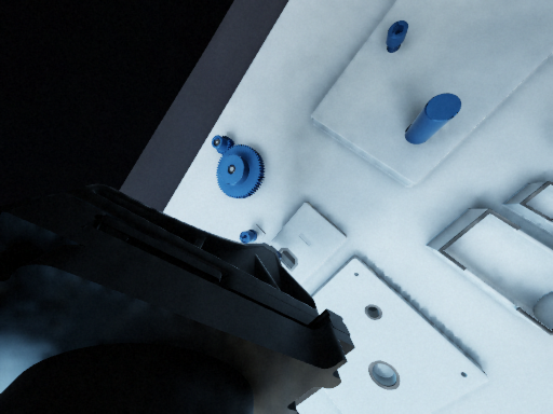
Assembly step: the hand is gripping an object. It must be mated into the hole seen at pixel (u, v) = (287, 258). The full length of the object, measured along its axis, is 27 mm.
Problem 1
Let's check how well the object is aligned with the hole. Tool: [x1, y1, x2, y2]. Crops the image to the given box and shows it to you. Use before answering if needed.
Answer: [220, 210, 330, 320]
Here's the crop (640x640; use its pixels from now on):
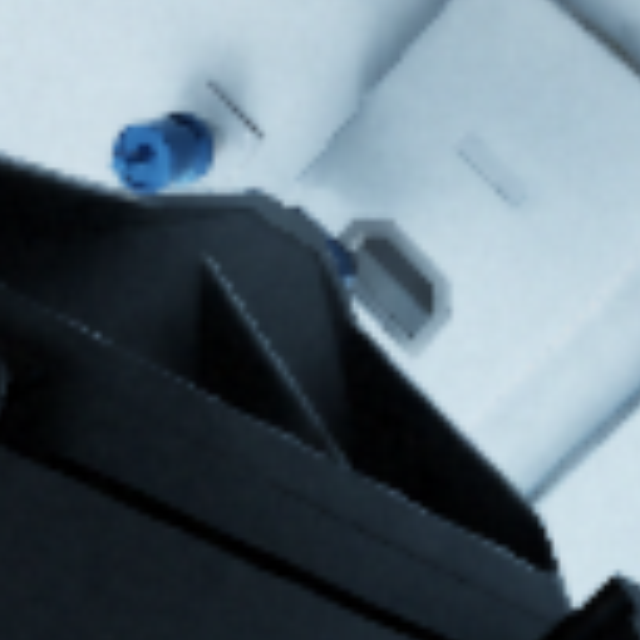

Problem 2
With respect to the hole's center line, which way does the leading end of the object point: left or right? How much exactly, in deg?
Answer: Can't tell exactly from this view: somewhere between 13 deg left and 23 deg right. I'd look again from closer, or from another side.

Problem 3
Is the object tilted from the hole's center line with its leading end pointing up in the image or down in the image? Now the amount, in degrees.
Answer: Unclear from this view: probably between 17 deg up and 19 deg down. A closer look or another angle would help.

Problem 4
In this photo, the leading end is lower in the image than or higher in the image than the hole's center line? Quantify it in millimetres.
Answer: Higher, 7.5 mm

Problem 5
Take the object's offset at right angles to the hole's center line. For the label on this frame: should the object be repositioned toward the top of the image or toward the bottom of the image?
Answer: Bottom
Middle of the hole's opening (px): (391, 279)
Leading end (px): (313, 247)
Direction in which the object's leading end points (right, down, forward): [0.42, 0.07, 0.91]
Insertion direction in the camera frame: [0.39, 0.02, 0.92]
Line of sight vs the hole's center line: 25 deg

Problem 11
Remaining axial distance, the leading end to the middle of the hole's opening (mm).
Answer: Can't tell exactly from this far: about 1 to 20 mm. A closer look would help.
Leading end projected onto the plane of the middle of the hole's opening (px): (341, 231)
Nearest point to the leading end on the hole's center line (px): (366, 299)
